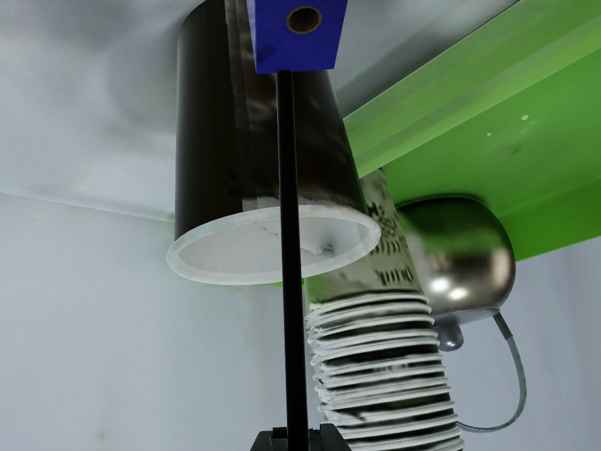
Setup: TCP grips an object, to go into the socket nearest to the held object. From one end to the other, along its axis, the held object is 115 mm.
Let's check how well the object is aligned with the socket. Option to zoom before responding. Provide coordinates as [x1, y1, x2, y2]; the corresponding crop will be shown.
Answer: [150, 0, 390, 240]
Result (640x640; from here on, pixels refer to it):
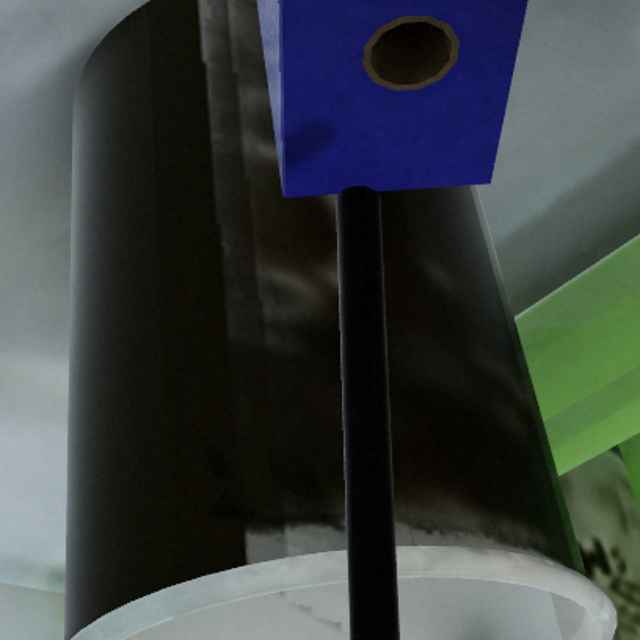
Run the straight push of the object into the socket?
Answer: Not yet. Tilt the object's rear end 5.9° right, pivoting on its leading end. Move the object 7 mm right and 6 mm toward the camera. Then push it straight in.
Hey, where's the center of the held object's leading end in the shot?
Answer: (358, 200)
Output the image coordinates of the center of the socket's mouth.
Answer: (410, 54)
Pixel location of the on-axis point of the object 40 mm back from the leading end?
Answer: (373, 597)
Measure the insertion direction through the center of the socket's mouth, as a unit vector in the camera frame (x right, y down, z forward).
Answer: [-0.14, -0.92, 0.36]
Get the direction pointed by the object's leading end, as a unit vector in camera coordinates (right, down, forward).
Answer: [-0.04, -0.95, 0.32]
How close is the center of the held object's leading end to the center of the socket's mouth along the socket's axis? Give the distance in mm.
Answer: 11 mm
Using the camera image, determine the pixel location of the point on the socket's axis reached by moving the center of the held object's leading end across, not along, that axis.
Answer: (427, 143)
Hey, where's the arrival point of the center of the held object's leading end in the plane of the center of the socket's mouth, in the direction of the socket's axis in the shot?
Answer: (344, 113)
